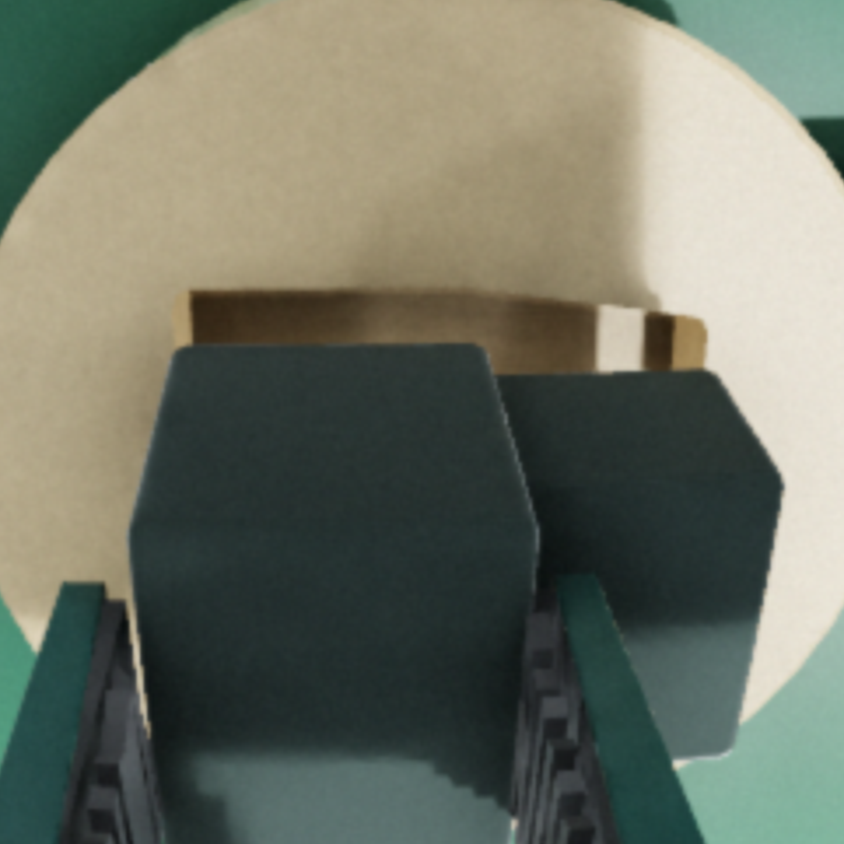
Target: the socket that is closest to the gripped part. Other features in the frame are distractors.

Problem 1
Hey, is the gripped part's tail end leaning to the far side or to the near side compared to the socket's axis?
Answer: far side
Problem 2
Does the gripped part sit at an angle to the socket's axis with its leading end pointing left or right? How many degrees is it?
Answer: 0 deg
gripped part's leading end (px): (446, 514)
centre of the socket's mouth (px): (443, 475)
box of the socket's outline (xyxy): [173, 287, 706, 641]
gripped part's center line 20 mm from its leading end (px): (463, 615)
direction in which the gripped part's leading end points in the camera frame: [-0.05, -0.28, 0.96]
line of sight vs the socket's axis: 26 deg
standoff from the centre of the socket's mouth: 11.0 mm
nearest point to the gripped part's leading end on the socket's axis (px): (449, 515)
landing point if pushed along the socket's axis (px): (439, 474)
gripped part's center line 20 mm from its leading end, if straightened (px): (459, 602)
